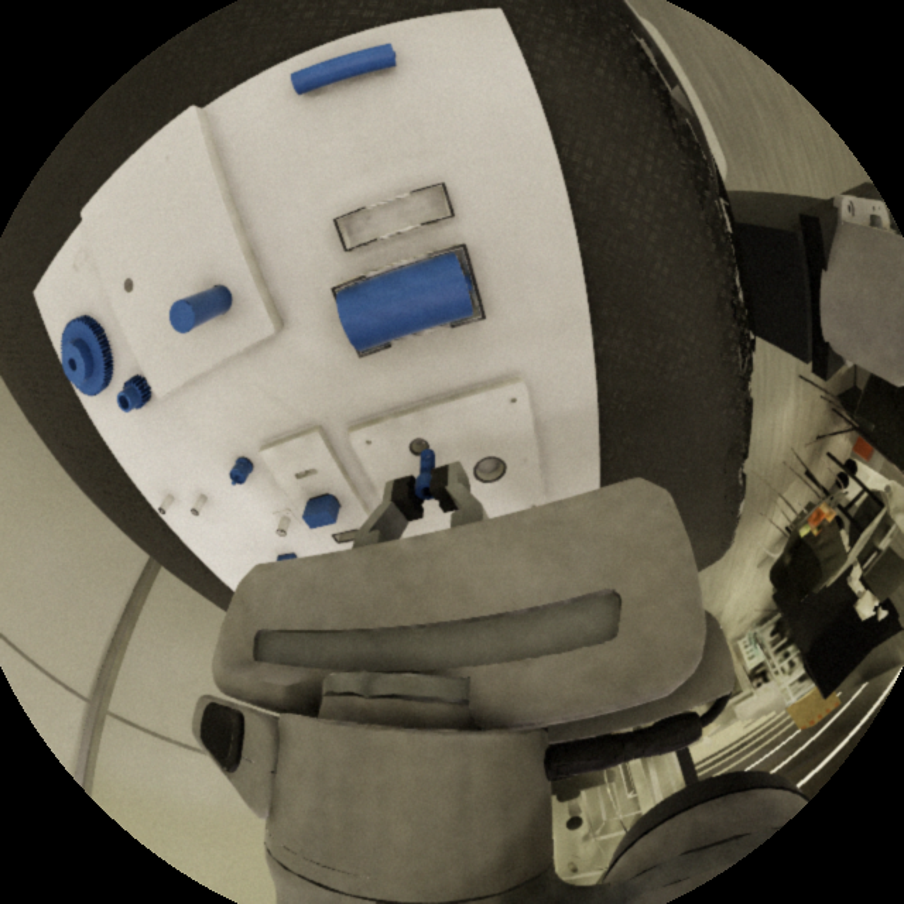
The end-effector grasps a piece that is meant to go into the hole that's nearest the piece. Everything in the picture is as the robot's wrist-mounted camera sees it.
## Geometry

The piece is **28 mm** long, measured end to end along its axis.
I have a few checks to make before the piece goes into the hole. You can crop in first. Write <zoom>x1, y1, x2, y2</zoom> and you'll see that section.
<zoom>330, 380, 480, 530</zoom>
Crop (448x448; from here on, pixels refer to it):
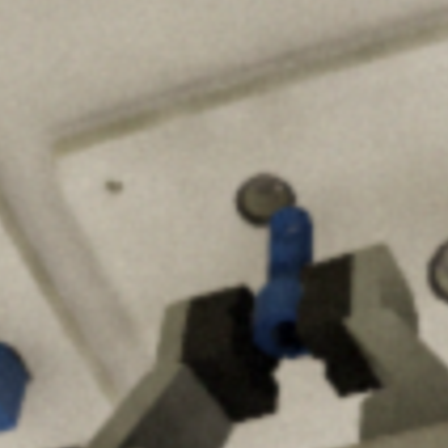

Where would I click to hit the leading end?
(290, 222)

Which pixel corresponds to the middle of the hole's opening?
(265, 201)

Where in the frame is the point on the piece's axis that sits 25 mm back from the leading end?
(290, 322)

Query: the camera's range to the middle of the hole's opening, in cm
21.0 cm

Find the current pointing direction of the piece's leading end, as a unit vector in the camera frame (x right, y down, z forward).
[-0.05, -0.68, 0.73]

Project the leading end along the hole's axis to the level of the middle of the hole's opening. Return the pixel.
(289, 174)

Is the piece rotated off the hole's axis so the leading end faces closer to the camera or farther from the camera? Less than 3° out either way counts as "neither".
closer

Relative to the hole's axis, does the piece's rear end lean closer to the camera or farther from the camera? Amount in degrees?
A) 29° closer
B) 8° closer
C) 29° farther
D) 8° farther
D

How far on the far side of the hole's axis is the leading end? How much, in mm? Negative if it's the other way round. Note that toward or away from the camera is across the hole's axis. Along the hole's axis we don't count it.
-6

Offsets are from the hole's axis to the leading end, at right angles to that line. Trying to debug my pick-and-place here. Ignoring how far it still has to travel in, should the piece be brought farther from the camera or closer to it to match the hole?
Farther
